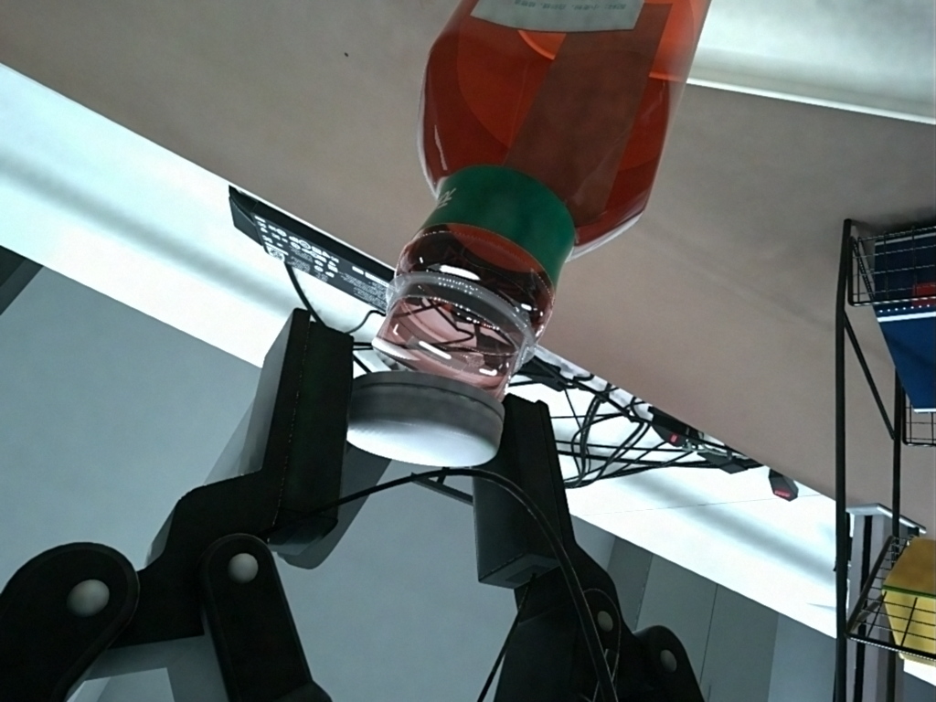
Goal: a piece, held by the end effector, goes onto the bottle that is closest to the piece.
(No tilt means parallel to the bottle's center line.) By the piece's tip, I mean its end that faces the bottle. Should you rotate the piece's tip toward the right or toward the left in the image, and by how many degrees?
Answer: Toward the right, 14°

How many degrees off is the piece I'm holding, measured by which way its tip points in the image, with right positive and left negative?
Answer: -14°

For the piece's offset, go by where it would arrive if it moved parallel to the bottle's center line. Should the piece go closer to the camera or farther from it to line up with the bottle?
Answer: Closer

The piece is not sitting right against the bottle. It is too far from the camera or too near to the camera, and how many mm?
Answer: Too far from the camera, by 6.5 mm.
